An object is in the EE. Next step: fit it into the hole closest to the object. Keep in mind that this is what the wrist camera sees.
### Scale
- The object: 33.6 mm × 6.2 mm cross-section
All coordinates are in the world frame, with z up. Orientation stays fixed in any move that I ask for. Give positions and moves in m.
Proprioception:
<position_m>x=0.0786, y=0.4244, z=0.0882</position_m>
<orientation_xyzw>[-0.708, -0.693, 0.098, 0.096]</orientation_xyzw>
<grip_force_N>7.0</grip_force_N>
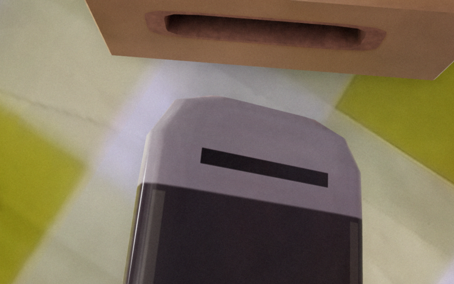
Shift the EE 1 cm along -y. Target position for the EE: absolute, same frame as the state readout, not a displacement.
x=0.0786, y=0.4144, z=0.0882
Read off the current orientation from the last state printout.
[-0.708, -0.693, 0.098, 0.096]
